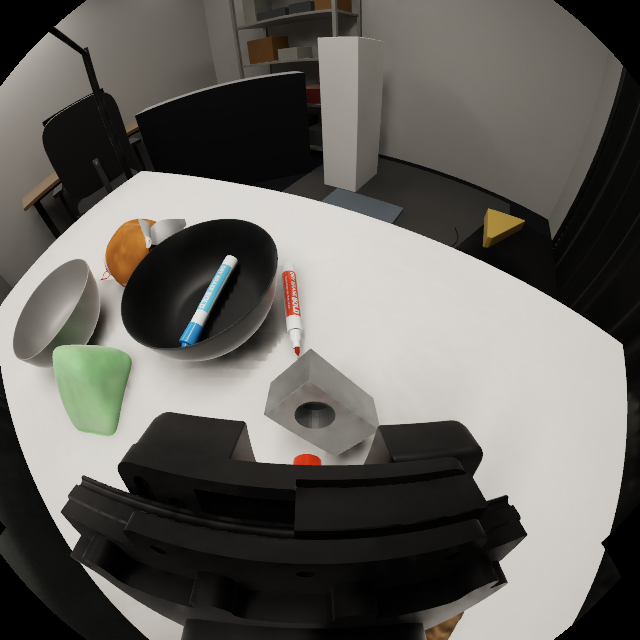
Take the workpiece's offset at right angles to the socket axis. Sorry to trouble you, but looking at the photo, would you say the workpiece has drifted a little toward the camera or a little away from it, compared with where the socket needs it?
away
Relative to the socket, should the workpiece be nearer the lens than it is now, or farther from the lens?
Nearer
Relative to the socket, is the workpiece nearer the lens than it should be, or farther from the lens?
Farther
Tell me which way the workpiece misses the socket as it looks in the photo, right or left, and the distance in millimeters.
Left, 3.9 millimeters
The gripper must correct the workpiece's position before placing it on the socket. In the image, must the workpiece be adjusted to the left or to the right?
To the right
